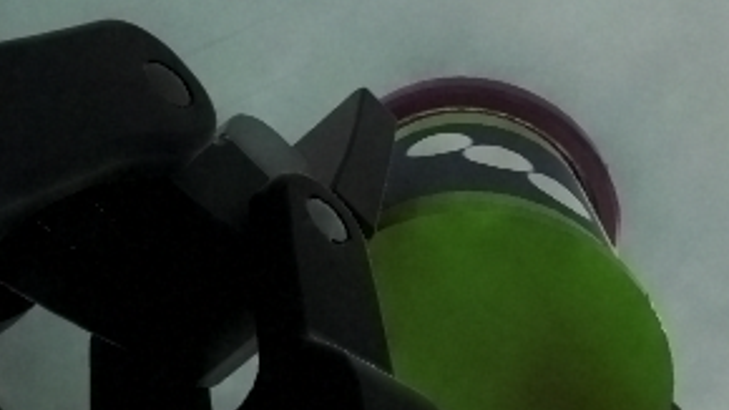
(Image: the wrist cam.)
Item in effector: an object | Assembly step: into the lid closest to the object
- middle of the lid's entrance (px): (469, 226)
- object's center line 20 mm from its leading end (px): (467, 274)
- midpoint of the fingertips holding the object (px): (471, 289)
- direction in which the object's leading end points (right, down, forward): [-0.02, -0.27, 0.96]
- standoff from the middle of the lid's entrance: 4.9 mm
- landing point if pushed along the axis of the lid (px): (471, 201)
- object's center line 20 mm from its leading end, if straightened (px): (459, 274)

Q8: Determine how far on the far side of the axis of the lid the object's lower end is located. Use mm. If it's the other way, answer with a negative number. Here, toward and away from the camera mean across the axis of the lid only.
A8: -4.5

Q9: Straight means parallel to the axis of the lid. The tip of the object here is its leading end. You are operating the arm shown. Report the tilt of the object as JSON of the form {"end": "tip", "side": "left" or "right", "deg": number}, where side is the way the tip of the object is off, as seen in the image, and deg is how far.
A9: {"end": "tip", "side": "left", "deg": 3}

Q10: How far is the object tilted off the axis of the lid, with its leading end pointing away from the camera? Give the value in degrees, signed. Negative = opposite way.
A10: 1
